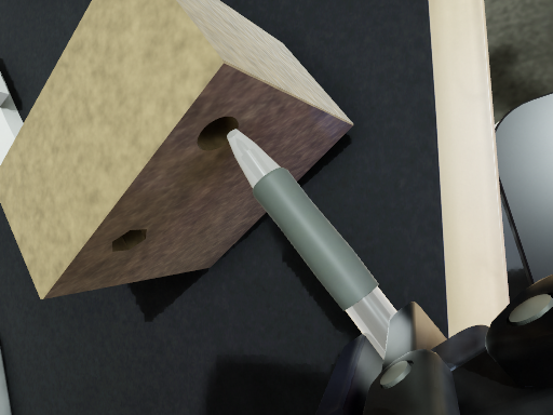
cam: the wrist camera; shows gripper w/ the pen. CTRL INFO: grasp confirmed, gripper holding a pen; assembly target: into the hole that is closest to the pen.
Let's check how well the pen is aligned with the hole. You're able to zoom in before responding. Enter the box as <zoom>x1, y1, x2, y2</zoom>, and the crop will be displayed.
<zoom>160, 100, 320, 260</zoom>
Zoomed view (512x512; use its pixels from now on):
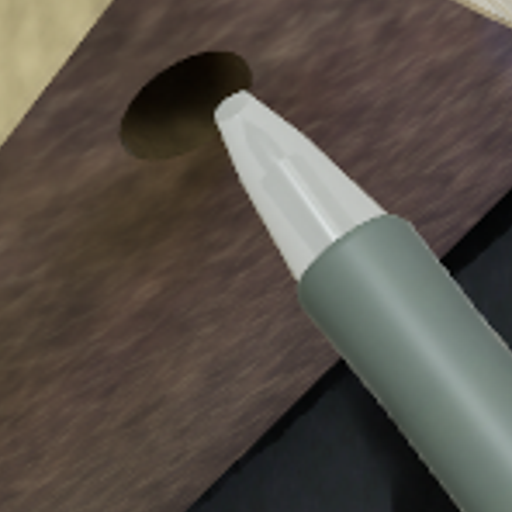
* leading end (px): (232, 106)
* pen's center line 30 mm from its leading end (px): (440, 377)
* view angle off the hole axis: 57°
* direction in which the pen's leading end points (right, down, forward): [-0.59, -0.77, 0.24]
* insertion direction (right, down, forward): [-0.55, -0.77, 0.34]
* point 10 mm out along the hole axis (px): (248, 194)
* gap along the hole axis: 0.5 mm
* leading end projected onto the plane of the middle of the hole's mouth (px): (229, 102)
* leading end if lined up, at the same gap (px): (189, 111)

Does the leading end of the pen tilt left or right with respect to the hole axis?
left

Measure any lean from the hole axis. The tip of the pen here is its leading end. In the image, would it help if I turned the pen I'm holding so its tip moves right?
Yes

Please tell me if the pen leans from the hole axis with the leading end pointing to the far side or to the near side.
near side

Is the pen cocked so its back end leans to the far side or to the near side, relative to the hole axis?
far side

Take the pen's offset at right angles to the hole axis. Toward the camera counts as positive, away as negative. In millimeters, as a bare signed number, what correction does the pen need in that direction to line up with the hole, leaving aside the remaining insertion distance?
3.2

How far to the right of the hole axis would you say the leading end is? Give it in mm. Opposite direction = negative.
3.2

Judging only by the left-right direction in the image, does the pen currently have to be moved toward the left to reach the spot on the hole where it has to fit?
Yes
